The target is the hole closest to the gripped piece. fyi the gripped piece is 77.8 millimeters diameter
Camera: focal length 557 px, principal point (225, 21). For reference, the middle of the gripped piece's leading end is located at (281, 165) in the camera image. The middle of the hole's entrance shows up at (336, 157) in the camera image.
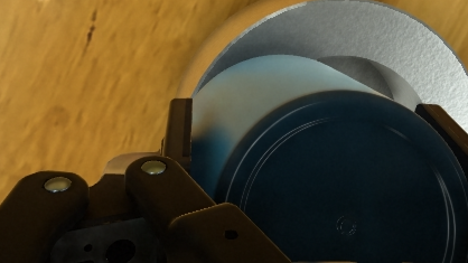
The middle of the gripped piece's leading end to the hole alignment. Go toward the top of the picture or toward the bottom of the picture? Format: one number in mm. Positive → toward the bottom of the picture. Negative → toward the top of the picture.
+4.3

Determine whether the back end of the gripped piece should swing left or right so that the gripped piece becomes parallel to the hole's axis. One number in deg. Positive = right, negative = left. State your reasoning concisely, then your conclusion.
Leading end at (281, 165)
50 mm back along its center line: (312, 194)
If it were straight, that would be at (328, 236)
The difference has a component of 14.9 px left
At about 3.69 px/mm, that's 14.9 / 3.69 = 4.0 mm
Its back end leans asin(4.0 / 50) = 5° that way, so its leading end points right
So: +5

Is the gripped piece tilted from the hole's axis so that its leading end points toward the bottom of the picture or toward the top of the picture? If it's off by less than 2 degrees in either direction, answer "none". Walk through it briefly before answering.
Leading end at (281, 165)
50 mm back along its center line: (312, 194)
If it were straight, that would be at (328, 236)
The difference has a component of 41.0 px toward the top of the picture
At about 3.62 px/mm, that's 41.0 / 3.62 = 11.3 mm
Its back end leans asin(11.3 / 50) = 13° that way, so its leading end points toward the bottom of the picture
So: down
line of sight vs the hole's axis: 28 degrees
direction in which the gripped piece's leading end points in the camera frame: [-0.06, 0.11, 0.99]
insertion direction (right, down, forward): [-0.14, -0.12, 0.98]
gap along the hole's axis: 15.8 mm
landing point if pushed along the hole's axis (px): (271, 149)
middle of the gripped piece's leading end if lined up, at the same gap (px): (352, 173)
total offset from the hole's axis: 26.3 mm
